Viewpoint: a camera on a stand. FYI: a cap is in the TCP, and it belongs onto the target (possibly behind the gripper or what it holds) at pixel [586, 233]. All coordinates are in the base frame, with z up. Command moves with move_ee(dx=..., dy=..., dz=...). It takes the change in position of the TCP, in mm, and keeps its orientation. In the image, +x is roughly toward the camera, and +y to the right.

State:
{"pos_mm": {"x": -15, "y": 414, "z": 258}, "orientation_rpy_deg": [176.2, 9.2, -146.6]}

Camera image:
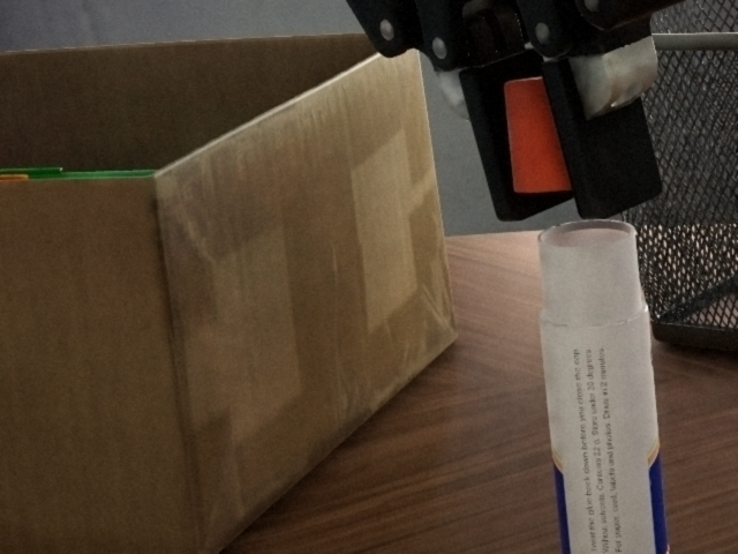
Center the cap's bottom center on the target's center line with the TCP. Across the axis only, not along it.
move_ee(dx=2, dy=2, dz=0)
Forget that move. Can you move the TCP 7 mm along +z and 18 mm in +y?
move_ee(dx=0, dy=18, dz=7)
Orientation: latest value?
[176.2, 9.2, -146.6]
